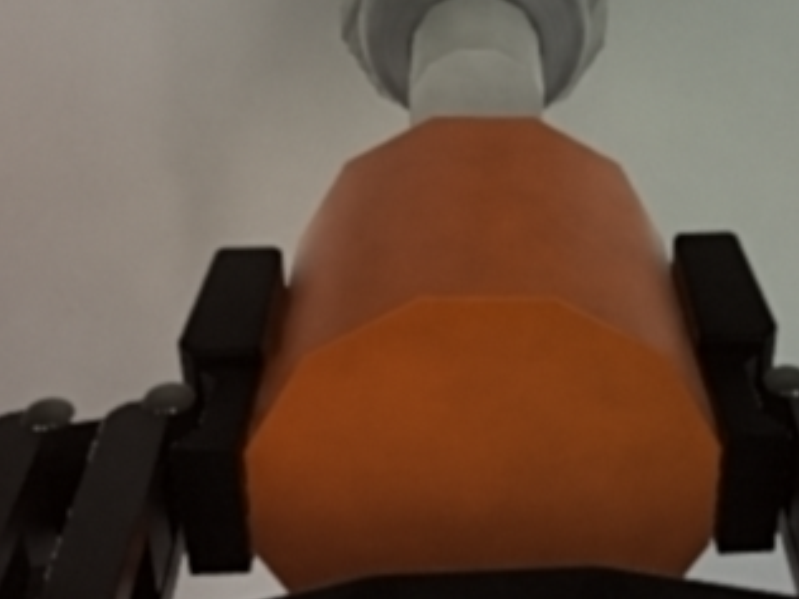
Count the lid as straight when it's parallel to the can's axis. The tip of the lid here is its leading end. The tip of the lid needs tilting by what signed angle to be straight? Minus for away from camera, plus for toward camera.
+6°
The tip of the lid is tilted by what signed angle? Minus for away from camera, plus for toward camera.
-6°
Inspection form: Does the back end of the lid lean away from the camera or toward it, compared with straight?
The back end leans 6° toward the camera.
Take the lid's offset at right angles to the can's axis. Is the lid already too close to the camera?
No
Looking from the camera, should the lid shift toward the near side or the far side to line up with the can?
Near side
